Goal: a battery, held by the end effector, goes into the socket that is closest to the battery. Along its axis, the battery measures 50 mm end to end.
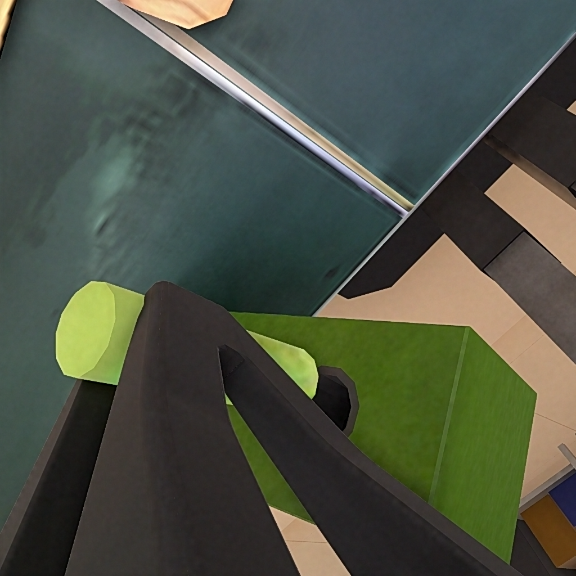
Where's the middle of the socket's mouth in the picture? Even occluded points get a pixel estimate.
(318,410)
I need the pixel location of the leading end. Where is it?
(293,381)
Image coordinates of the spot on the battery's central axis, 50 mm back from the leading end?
(78,326)
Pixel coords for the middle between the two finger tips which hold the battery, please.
(158,327)
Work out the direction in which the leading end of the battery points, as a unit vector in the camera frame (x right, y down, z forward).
[0.60, 0.28, 0.75]
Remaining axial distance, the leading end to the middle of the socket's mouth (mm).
11.1 mm
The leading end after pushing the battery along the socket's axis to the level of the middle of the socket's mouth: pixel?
(323,397)
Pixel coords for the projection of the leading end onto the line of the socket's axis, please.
(287,395)
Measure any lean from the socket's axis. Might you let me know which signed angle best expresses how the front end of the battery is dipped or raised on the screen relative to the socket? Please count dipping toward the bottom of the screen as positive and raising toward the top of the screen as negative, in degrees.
-8°
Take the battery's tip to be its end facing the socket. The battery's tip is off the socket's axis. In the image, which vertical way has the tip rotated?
Up
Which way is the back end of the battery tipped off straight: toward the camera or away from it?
The back end is tipped toward the camera.
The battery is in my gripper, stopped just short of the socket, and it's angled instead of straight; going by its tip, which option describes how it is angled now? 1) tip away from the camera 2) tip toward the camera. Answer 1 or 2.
1
